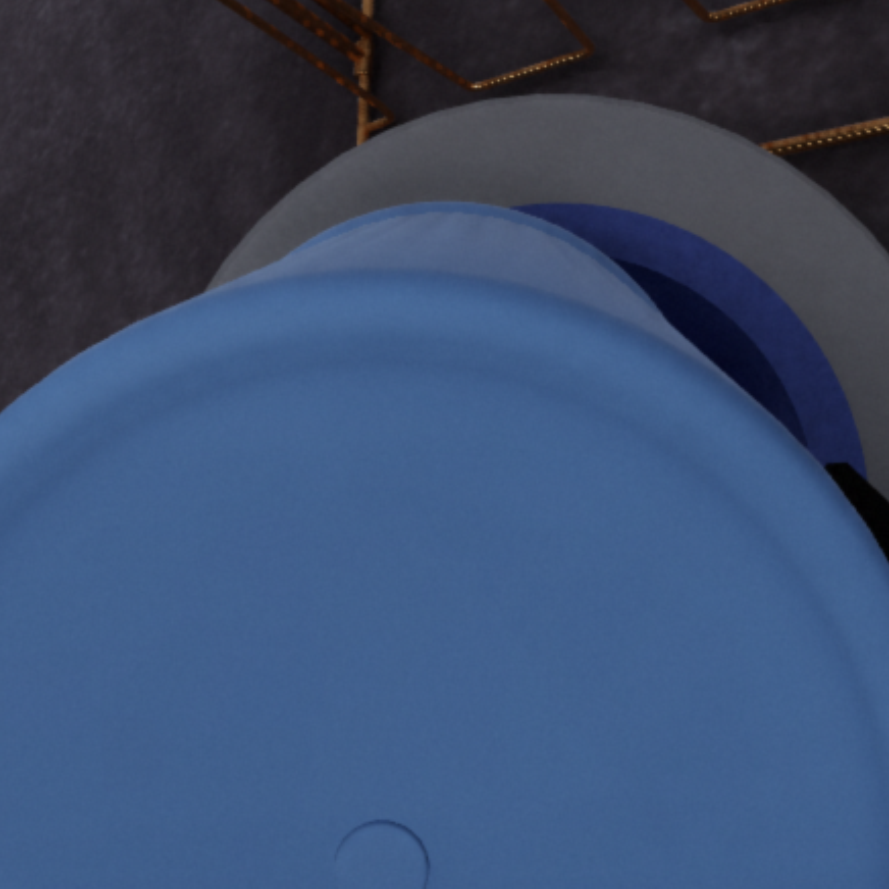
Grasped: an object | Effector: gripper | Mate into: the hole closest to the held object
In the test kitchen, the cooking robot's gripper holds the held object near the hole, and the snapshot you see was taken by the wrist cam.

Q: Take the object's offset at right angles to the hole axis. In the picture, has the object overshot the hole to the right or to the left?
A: It has overshot to the left.
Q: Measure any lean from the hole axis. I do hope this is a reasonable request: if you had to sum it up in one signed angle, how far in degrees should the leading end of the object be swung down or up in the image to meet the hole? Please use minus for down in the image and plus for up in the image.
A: -11°
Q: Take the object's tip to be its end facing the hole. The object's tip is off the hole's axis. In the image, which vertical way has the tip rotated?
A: Up
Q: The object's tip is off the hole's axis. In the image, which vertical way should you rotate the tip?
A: Down
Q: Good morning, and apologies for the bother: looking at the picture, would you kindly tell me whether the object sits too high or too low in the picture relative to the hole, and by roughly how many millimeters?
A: Too high, by 5.7 mm
